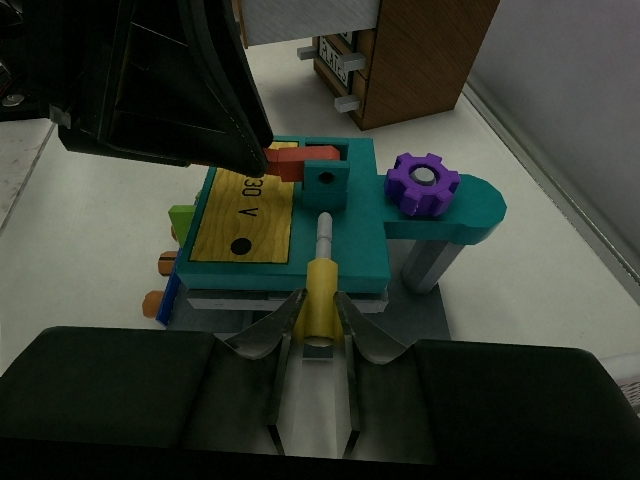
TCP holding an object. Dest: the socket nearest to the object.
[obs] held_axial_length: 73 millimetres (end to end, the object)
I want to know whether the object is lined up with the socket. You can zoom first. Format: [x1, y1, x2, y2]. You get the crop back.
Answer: [260, 140, 400, 280]
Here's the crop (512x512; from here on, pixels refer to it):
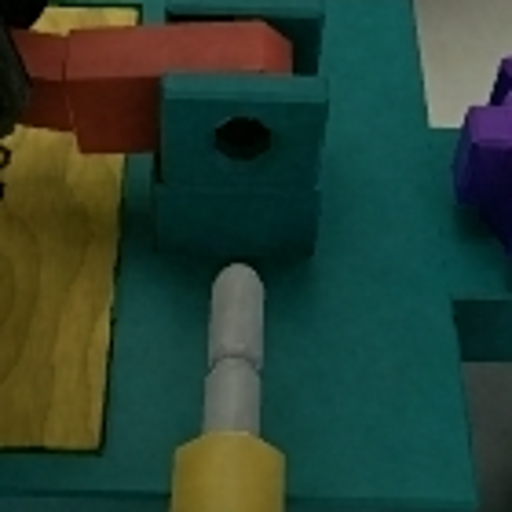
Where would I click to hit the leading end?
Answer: [239, 273]
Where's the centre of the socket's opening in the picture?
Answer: [242, 144]
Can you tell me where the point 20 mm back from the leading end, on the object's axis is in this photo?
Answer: [233, 377]
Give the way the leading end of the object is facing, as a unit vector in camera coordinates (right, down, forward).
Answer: [0.05, -0.82, 0.58]
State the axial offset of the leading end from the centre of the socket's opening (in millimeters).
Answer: 26.5
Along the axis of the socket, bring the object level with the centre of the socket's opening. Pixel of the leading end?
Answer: [242, 153]
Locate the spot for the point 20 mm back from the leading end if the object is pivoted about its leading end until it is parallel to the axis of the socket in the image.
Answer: [236, 378]
